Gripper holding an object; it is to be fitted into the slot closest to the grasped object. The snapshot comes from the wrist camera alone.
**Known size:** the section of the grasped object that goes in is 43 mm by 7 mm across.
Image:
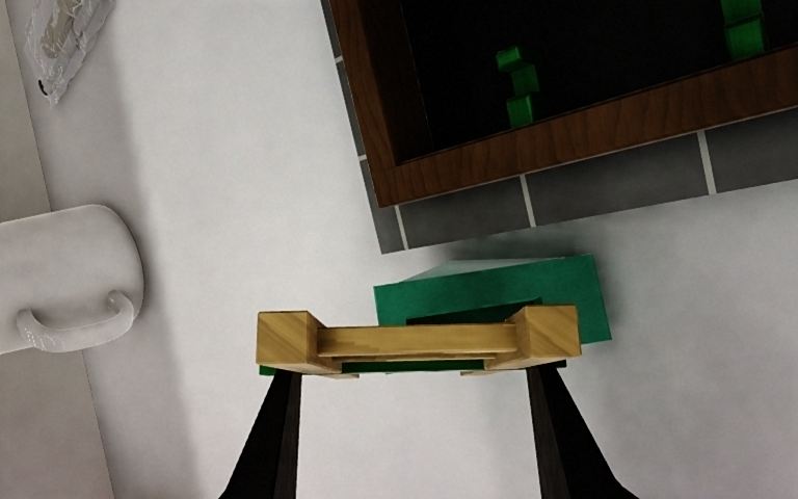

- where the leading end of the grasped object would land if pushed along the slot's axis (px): (409, 364)
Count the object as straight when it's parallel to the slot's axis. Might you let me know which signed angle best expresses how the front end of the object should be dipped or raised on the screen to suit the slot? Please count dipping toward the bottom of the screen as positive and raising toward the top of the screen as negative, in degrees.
-3°
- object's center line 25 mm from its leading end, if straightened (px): (410, 365)
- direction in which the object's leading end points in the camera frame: [0.01, 0.25, 0.97]
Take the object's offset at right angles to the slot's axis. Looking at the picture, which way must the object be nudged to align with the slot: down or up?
Up
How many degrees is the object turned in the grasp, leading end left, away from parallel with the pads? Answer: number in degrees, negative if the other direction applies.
0
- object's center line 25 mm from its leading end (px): (410, 360)
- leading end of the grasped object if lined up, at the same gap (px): (480, 315)
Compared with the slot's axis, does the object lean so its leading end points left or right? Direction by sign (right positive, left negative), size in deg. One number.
0
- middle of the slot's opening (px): (475, 318)
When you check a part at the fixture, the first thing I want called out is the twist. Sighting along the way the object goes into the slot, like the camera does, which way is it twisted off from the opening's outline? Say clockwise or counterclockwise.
clockwise
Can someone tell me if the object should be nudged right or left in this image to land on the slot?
It should be nudged right.
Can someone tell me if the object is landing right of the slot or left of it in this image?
It's landing left of it.
